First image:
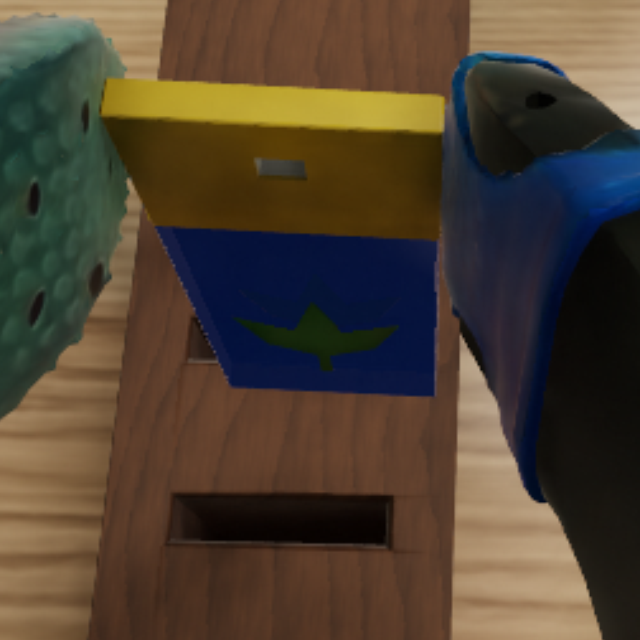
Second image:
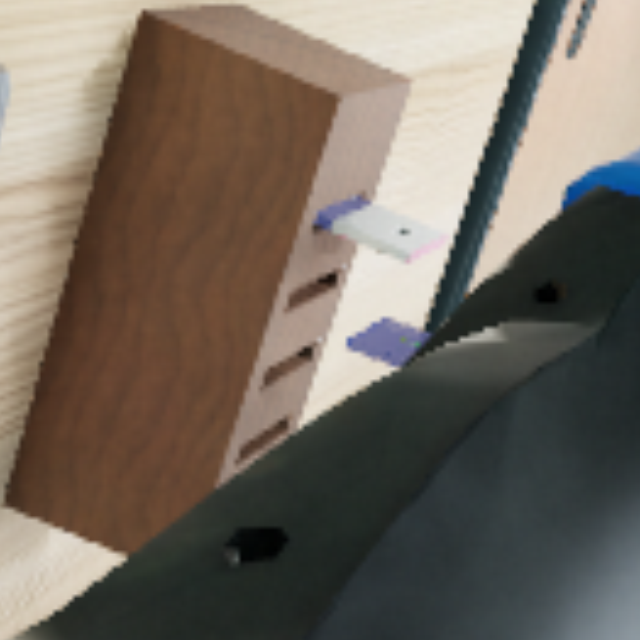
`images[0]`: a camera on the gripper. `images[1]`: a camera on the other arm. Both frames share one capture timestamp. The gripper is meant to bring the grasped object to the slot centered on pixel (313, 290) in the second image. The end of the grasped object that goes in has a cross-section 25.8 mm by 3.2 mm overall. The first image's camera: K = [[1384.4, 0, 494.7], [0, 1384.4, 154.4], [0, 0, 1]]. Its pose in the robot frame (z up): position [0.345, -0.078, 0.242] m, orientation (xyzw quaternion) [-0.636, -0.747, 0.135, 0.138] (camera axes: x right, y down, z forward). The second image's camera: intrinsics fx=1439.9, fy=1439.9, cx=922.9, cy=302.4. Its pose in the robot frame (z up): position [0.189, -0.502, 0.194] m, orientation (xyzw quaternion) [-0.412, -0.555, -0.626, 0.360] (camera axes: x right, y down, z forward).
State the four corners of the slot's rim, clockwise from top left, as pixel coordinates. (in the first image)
(189, 315), (399, 321), (397, 367), (184, 361)

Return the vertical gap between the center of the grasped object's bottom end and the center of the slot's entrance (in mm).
14.6

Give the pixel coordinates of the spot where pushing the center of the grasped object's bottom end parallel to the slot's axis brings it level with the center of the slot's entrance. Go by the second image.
(316, 311)

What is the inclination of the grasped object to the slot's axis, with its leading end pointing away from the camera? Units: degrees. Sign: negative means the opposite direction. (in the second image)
0.7

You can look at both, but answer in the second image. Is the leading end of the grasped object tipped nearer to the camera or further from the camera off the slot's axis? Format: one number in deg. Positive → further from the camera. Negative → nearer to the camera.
0.7

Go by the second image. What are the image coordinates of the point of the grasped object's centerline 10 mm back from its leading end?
(398, 344)

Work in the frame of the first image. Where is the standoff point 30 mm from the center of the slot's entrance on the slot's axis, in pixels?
(267, 277)

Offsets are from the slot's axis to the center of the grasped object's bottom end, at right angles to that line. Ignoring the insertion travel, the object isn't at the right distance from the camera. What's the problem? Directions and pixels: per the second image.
It's too far from the camera.

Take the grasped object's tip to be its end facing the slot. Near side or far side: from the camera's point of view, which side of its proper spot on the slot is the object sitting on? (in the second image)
Far side

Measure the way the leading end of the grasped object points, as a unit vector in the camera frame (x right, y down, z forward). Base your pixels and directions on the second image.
[-0.94, -0.35, -0.04]

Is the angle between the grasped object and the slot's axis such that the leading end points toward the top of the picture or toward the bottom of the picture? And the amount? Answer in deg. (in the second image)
2.9 degrees down

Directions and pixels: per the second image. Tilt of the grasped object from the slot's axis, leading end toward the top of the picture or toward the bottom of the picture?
down

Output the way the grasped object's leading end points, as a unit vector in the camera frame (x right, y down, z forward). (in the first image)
[-0.04, 0.42, 0.90]

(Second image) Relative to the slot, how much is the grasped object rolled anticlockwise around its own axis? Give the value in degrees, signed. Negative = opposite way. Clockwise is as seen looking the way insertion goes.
-1.1

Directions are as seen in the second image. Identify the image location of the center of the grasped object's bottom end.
(364, 331)

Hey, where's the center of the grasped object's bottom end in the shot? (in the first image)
(333, 380)

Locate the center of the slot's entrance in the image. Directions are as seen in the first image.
(293, 341)

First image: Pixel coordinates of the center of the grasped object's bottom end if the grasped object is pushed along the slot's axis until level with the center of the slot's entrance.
(341, 405)

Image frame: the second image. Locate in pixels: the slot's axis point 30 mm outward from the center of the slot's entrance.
(414, 333)

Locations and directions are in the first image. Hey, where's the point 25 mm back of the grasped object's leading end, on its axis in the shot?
(319, 317)

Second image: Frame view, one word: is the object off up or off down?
down

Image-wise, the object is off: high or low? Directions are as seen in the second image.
Low

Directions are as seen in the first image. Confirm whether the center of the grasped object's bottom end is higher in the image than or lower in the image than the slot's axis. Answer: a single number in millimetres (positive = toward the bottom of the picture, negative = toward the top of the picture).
8.7
